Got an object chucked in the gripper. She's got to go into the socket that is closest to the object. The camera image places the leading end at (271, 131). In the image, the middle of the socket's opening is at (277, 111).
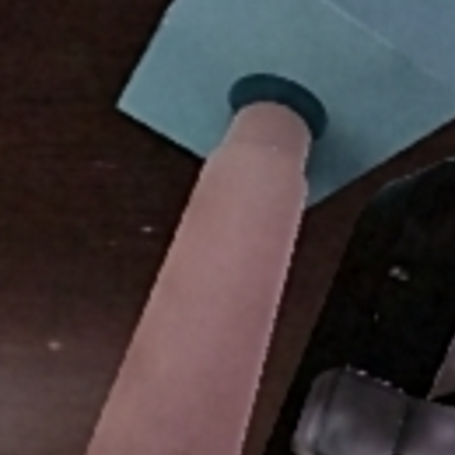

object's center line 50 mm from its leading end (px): (228, 260)
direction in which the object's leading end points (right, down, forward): [0.28, -0.81, 0.51]
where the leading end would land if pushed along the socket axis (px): (276, 118)
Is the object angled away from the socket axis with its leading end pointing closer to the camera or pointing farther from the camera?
farther
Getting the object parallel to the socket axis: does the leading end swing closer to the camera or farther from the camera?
closer
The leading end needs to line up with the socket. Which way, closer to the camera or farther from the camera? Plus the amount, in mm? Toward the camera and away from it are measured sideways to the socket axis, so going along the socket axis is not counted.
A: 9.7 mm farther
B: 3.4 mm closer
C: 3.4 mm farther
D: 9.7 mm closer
B
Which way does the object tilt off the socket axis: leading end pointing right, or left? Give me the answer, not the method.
left
